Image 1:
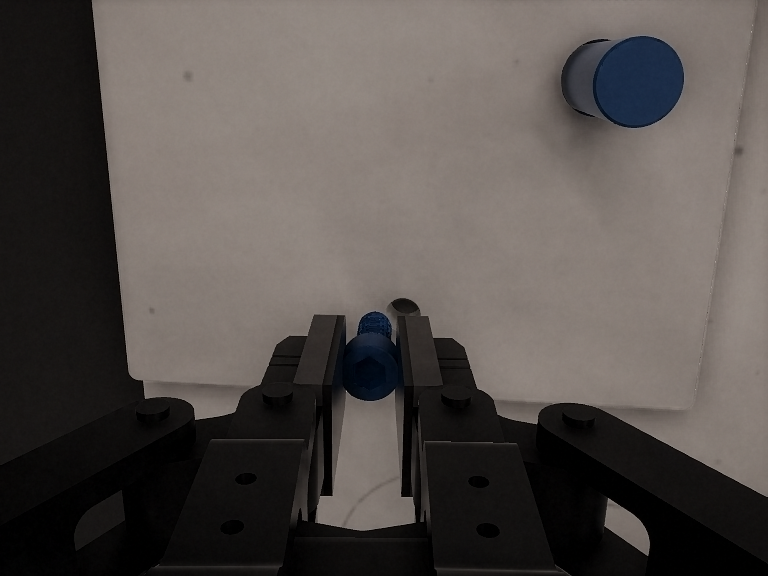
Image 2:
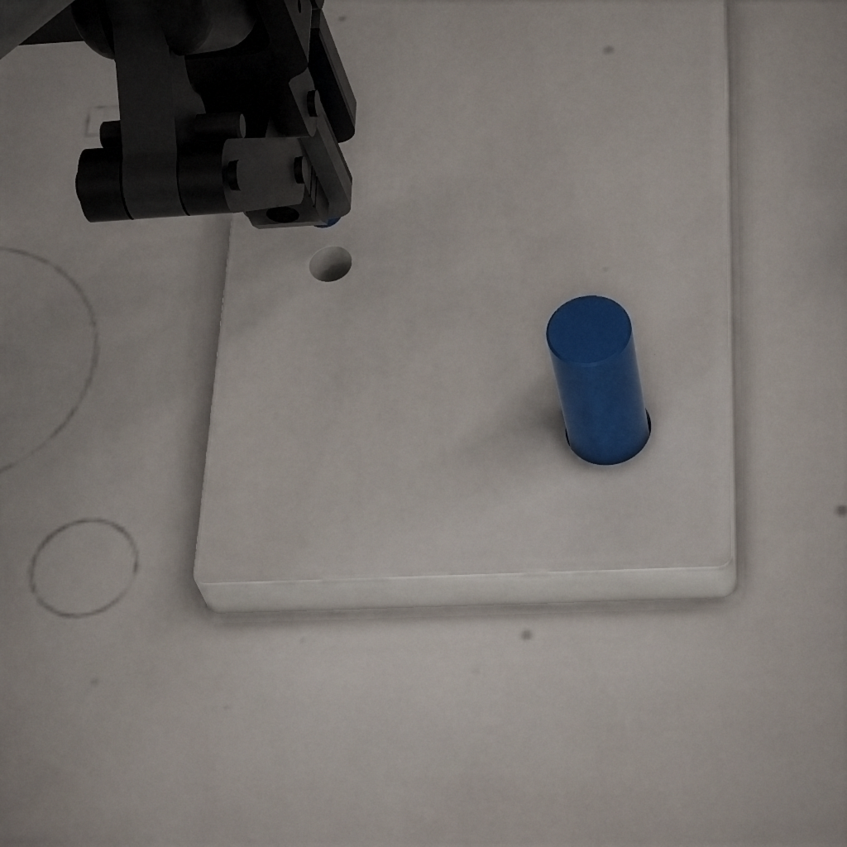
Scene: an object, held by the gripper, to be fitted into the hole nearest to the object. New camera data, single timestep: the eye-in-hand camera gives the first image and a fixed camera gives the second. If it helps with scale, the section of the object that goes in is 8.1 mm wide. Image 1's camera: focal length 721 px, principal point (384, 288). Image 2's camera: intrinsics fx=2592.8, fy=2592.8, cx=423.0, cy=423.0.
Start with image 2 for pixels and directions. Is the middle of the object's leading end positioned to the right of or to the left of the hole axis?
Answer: Right
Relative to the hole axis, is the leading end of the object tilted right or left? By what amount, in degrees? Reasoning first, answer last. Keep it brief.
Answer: Leading end at (323, 212)
10 mm back along its center line: (314, 186)
If it were straight, that would be at (314, 183)
The difference has a component of 0.8 px left
At about 4.88 px/mm, that's 0.8 / 4.88 = 0.2 mm
Its back end leans asin(0.2 / 10) = 1° that way, so its leading end points right
Answer: 1° right
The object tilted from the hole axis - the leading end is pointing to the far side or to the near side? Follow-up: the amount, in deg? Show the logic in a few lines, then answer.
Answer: If it were straight, the object would be seen about 38° from end-on
It's seen about 34° from end-on
Its back end leans 38 - 34 = 4° to the near side, so its leading end points to the far side
Answer: 4° to the far side
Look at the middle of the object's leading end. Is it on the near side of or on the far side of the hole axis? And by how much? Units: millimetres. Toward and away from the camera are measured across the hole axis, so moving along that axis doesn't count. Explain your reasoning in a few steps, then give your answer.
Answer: Image 2: leading end at (323, 212), hole at (330, 263)
Image 1: leading end at (375, 327), hole at (402, 315)
Let g be the gap along the axis, d the offset away from image 2's camera, and s the offset to the right in image 2
s ≈ 2.0 mm
In image 2 it looks 10.5 mm out along the axis: 0.6 g + 0.8 d = 10.5
In image 1 it looks -6.0 mm across the axis (right is positive): -0.88 d - 0.48 s = -6.0
Solving: g = 9.9 mm, d = 5.7 mm
Answer: 5.7 mm to the far side
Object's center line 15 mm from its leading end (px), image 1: (372, 350)
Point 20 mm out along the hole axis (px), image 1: (396, 344)
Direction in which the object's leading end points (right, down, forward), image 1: [0.03, -0.29, 0.96]
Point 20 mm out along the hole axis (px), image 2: (311, 207)
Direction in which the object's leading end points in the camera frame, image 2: [0.16, 0.46, 0.87]
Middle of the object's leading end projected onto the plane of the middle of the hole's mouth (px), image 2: (332, 239)
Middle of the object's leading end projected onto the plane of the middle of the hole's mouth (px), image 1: (379, 314)
